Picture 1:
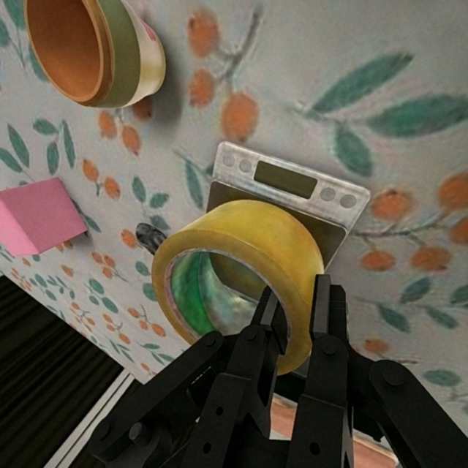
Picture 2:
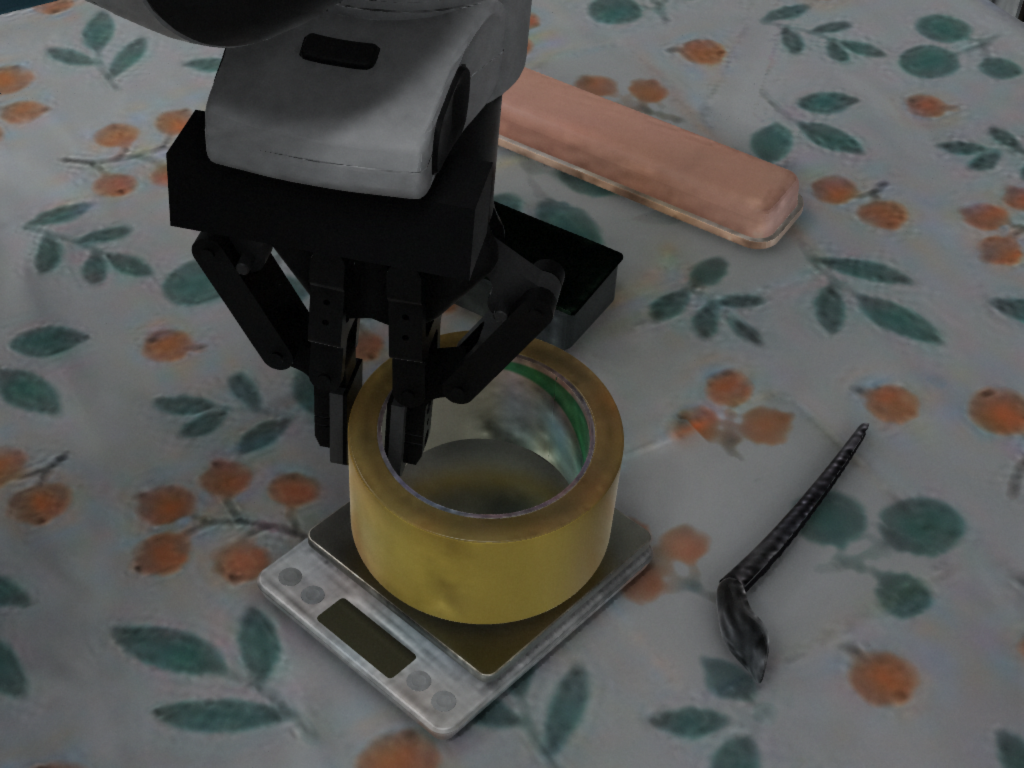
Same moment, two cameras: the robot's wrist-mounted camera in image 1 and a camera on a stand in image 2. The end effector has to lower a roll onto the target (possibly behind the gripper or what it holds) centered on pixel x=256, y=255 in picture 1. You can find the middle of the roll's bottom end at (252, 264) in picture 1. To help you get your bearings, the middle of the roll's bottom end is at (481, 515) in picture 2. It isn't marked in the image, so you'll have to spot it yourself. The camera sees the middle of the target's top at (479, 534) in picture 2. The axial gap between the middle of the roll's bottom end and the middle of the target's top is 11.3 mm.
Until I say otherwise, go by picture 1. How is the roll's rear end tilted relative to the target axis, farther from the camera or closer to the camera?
closer
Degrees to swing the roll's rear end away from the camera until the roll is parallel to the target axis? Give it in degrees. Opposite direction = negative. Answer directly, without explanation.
+2
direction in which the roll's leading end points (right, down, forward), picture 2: [-0.05, 0.66, 0.75]
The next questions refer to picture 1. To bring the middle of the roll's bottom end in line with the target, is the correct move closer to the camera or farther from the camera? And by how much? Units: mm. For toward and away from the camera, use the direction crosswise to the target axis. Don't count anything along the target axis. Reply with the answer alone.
0.5 mm closer
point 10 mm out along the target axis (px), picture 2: (480, 518)
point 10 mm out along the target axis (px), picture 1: (253, 262)
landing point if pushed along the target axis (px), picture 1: (256, 256)
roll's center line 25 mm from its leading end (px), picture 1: (239, 283)
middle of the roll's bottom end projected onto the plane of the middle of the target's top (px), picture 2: (480, 533)
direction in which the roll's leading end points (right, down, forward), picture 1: [0.42, -0.40, 0.81]
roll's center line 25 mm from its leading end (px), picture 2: (483, 475)
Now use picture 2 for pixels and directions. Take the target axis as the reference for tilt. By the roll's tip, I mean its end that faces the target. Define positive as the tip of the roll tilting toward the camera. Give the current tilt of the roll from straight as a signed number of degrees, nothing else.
-5
